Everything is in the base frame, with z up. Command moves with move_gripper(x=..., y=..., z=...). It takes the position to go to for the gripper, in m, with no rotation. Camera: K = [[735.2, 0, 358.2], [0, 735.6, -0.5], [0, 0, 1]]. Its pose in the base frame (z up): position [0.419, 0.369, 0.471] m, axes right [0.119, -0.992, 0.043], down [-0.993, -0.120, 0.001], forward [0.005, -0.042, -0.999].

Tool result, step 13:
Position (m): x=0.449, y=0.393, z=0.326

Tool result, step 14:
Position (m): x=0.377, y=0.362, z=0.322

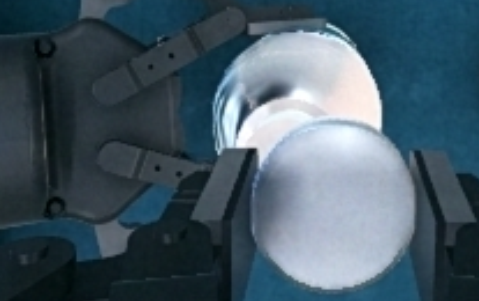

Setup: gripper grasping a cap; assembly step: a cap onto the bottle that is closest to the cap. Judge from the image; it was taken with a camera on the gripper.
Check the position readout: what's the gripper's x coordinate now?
0.377 m
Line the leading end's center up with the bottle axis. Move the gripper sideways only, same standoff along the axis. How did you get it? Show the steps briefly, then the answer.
Now at x=0.377, y=0.362, z=0.322
Move by x=-0.006, y=0.012, z=0.000
x: 0.377 - 0.006 = 0.371
y: 0.362 + 0.012 = 0.374
z: 0.322 + 0.000 = 0.322
Answer: move_gripper(x=0.371, y=0.374, z=0.322)
